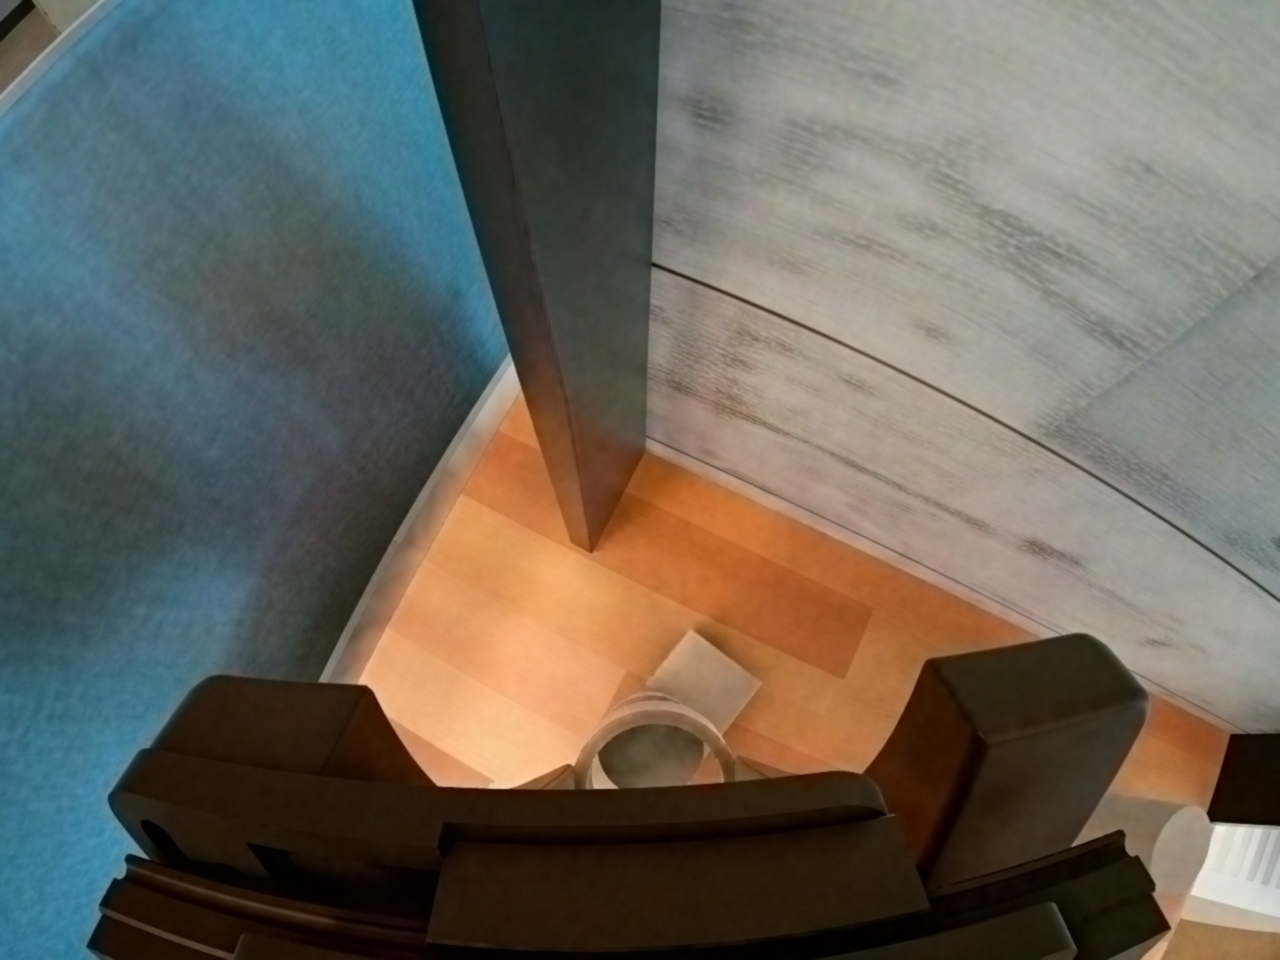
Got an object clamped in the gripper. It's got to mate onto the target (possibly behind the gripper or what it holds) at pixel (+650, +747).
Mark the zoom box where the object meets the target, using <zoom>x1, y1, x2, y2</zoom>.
<zoom>520, 600, 780, 860</zoom>
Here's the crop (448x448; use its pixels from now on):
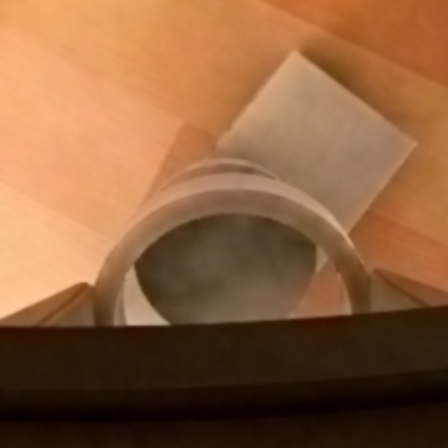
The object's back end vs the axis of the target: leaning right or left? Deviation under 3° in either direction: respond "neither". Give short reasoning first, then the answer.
Leading end at [231, 299]
10 mm back along its center line: [232, 316]
If it were straight, that would be at [233, 310]
The difference has a component of 0.4 px left
At about 7.01 px/mm, that's 0.4 / 7.01 = 0.1 mm
Its back end leans asin(0.1 / 10) = 1° that way, so its leading end points right
=> neither
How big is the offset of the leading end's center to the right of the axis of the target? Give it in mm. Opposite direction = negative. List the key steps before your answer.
Leading end at [231, 299], target at [225, 254]
Gap along the axis ≈ 3.7 mm
Pushed straight on, it lands at [231, 295]
Its miss has a component of 5.9 px right
Scale that way ≈ 6.46 px/mm
Offset = 5.9 / 6.46 = 0.9 mm
=> 0.9
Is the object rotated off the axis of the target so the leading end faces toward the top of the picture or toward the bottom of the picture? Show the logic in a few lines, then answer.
Leading end at [231, 299]
10 mm back along its center line: [232, 316]
If it were straight, that would be at [233, 310]
The difference has a component of 6.7 px toward the bottom of the picture
At about 6.64 px/mm, that's 6.7 / 6.64 = 1.0 mm
Its back end leans asin(1.0 / 10) = 6° that way, so its leading end points toward the top of the picture
=> Up
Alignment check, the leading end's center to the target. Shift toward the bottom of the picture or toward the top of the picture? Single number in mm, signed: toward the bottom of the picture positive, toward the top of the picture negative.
-6.7
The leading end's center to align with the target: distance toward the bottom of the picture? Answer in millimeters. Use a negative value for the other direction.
-6.7
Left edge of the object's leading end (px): [99, 297]
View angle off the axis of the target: 7°
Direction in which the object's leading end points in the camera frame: [0.01, 0.20, 0.98]
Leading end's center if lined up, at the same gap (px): [225, 256]
